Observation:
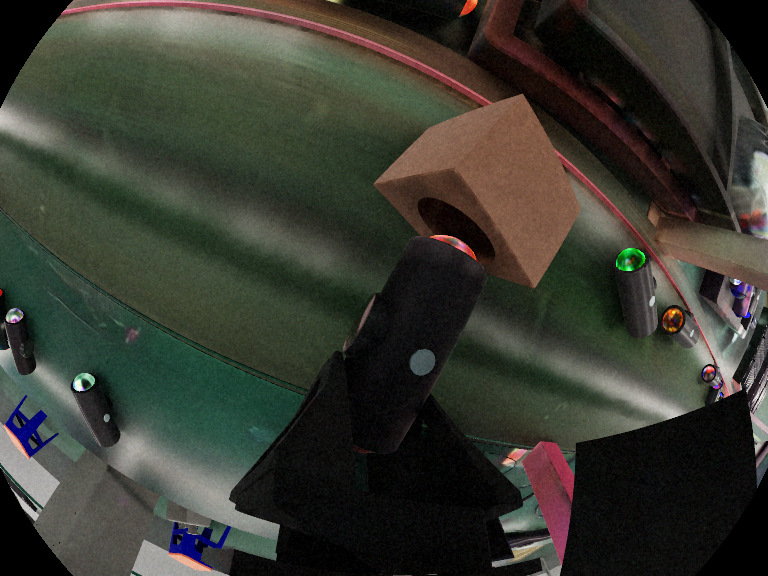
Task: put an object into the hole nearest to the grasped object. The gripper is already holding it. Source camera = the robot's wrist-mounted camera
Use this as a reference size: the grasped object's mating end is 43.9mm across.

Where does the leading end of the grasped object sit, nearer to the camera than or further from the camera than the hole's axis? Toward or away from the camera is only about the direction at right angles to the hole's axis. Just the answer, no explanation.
further
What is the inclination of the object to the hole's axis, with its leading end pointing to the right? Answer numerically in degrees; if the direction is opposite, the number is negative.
-12
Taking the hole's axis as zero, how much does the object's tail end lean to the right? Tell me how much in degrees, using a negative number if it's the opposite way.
12
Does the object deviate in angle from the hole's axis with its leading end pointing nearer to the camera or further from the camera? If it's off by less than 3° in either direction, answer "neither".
neither
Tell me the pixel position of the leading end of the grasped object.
[456, 241]
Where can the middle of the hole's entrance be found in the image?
[455, 232]
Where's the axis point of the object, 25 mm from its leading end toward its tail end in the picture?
[435, 284]
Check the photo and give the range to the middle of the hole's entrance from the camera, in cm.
14.9 cm
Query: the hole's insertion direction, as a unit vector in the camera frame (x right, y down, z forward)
[0.64, -0.77, 0.07]
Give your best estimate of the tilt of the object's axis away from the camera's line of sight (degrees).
69
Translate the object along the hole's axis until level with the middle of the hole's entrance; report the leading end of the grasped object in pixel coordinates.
[459, 238]
